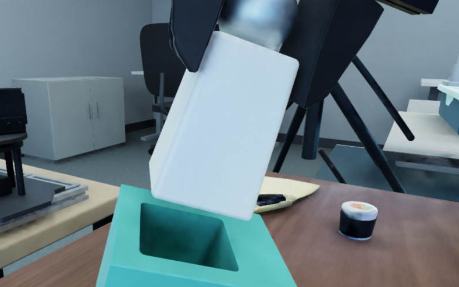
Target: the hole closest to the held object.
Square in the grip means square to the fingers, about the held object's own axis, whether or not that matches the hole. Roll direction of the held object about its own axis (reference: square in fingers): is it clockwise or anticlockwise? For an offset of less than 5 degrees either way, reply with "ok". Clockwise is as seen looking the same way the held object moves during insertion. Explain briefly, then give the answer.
Across its leading end, its midline runs from (149, 179) to (238, 202)
Square in the fingers, that would run from (149, 179) to (238, 202)
So it's rolled about 0°
=> ok

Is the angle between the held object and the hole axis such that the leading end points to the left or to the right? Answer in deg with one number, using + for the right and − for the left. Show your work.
Leading end at (195, 191)
50 mm back along its center line: (242, 60)
If it were straight, that would be at (241, 60)
The difference has a component of 0.9 px to the right
At about 3.01 px/mm, that's 0.9 / 3.01 = 0.3 mm
Its rear end leans asin(0.3 / 50) = 0° that way
=> 0

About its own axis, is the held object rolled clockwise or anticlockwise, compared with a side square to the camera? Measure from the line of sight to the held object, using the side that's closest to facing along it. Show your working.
Across its leading end, its midline runs from (149, 179) to (238, 202)
Square to the camera, that would run from (150, 175) to (240, 207)
So it's rolled about 16° anticlockwise
=> Anticlockwise

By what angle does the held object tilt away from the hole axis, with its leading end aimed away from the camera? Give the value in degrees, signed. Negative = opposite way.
-6

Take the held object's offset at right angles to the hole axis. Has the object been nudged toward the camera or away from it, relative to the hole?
Away from it

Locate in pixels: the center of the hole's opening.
(186, 234)

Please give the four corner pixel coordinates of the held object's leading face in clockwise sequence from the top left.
(148, 164), (228, 186), (251, 223), (150, 198)

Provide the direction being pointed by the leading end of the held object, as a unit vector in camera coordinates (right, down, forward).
[-0.31, 0.89, 0.33]

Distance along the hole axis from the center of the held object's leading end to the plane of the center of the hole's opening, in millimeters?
17.8 mm

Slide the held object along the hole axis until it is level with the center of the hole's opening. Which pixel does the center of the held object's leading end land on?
(181, 229)

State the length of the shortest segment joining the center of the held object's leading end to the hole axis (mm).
3.5 mm
